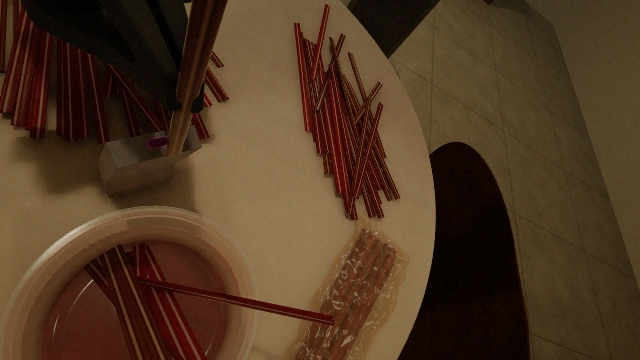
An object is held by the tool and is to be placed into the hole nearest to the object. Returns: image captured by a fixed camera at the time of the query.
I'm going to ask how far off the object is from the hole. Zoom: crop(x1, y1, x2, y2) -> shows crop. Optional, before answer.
crop(130, 120, 230, 220)
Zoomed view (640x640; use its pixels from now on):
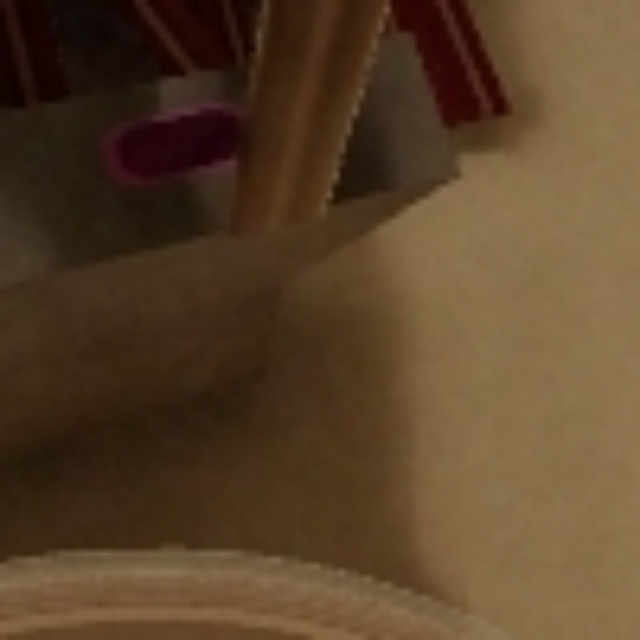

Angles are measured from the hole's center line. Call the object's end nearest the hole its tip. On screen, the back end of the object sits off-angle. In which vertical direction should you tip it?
Down

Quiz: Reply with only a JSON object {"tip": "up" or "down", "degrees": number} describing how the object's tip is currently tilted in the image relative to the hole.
{"tip": "down", "degrees": 5.9}

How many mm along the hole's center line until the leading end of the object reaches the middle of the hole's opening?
4 mm

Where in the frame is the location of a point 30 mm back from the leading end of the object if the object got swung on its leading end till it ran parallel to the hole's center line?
[413, 118]

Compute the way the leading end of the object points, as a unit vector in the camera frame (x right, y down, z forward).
[-0.47, 0.22, 0.85]

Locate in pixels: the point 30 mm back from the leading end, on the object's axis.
[317, 48]

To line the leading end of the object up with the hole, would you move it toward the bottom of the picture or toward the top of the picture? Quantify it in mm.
Up, 5 mm

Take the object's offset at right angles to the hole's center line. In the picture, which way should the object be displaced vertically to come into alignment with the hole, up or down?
Up

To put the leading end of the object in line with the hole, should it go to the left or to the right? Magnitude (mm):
Left, 5 mm

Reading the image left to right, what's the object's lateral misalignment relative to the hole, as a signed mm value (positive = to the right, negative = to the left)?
+5 mm

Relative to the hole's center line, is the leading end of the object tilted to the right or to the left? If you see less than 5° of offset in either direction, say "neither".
Right

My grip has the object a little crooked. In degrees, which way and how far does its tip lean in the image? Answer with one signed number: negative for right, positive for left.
-9.4°

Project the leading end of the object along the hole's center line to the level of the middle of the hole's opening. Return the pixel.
[262, 227]

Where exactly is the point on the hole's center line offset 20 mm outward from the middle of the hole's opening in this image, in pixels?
[255, 72]

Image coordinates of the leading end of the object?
[276, 217]
